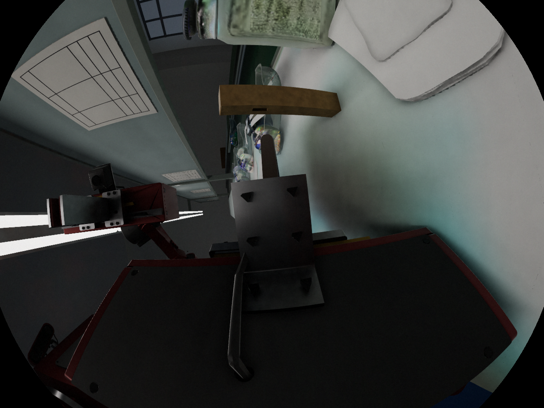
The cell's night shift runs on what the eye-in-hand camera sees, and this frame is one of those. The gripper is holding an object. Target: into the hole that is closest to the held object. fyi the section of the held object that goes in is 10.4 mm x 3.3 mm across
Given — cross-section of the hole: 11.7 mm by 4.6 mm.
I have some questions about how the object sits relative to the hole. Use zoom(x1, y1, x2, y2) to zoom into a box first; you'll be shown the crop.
zoom(220, 80, 320, 180)
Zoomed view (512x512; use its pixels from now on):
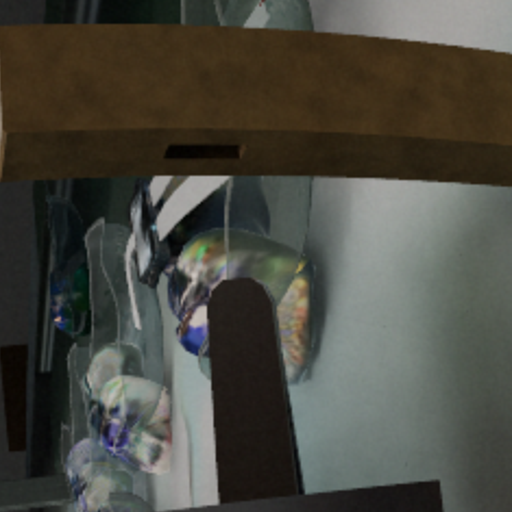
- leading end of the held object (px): (238, 278)
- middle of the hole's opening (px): (205, 151)
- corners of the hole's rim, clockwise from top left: (169, 144), (248, 144), (240, 159), (162, 159)
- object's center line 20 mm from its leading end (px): (253, 411)
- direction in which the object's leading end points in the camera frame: [-0.11, -0.95, -0.29]
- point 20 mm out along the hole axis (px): (222, 277)
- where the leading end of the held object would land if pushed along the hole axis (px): (223, 173)
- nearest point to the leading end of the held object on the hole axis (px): (220, 261)
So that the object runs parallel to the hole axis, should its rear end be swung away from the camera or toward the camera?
toward
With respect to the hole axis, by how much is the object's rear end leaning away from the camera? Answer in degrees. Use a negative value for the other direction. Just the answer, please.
17
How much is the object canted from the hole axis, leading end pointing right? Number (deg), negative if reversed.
1
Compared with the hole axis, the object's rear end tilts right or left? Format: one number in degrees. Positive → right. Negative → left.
-1
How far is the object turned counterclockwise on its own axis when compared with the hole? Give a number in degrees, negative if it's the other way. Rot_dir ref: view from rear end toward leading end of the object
31
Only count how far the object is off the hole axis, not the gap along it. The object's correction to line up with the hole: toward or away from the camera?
Toward
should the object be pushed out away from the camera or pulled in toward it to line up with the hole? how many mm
pulled in toward the camera, 8 mm
